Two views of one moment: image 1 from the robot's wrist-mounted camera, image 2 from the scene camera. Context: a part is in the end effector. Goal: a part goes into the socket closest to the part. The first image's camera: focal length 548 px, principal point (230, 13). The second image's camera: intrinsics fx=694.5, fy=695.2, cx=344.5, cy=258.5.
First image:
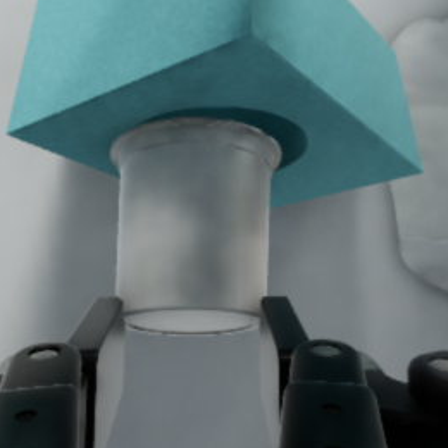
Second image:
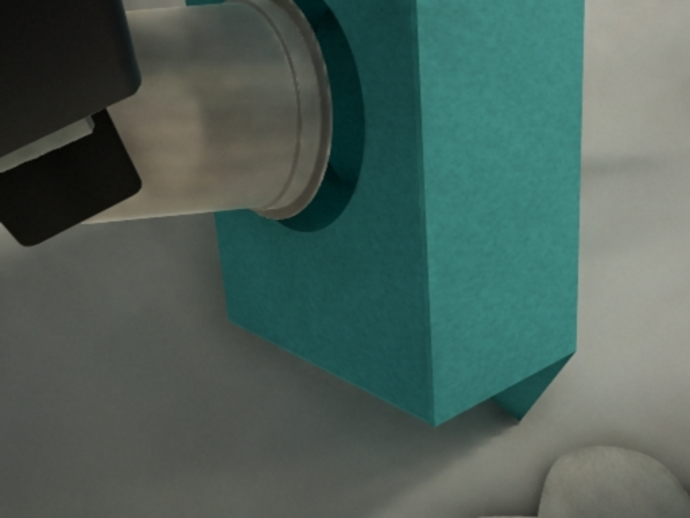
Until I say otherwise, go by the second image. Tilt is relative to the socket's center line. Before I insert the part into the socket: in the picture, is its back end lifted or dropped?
Lifted

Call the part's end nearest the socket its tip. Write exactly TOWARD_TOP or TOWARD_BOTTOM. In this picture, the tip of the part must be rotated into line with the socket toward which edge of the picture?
TOWARD_TOP

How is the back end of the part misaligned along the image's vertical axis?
Tilted up

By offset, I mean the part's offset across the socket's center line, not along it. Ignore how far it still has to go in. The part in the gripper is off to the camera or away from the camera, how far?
Away from the camera, 6.6 mm.

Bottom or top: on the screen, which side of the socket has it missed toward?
top

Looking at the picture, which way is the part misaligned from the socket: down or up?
Up
